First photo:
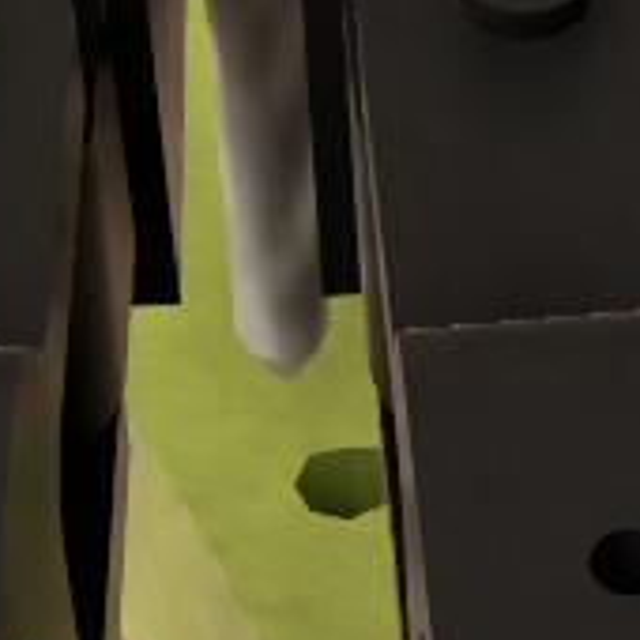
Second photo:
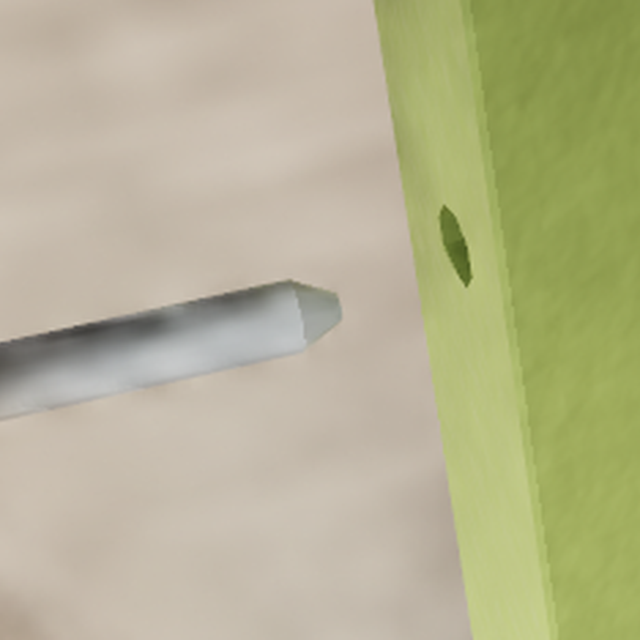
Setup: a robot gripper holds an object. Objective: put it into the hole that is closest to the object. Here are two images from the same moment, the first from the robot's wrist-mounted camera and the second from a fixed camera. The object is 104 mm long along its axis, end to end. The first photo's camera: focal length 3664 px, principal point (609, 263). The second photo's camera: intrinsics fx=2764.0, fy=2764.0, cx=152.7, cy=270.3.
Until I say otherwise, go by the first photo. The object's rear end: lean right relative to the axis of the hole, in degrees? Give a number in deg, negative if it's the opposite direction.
5
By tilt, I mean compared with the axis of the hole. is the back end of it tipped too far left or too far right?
right
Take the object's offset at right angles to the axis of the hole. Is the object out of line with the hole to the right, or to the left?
left
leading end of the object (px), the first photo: (286, 367)
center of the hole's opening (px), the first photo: (348, 479)
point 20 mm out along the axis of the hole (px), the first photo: (299, 228)
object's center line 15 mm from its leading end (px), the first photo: (271, 167)
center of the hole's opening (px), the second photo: (455, 246)
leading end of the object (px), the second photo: (339, 306)
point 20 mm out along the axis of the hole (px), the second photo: (186, 325)
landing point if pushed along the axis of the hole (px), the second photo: (467, 268)
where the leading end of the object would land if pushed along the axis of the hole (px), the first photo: (310, 482)
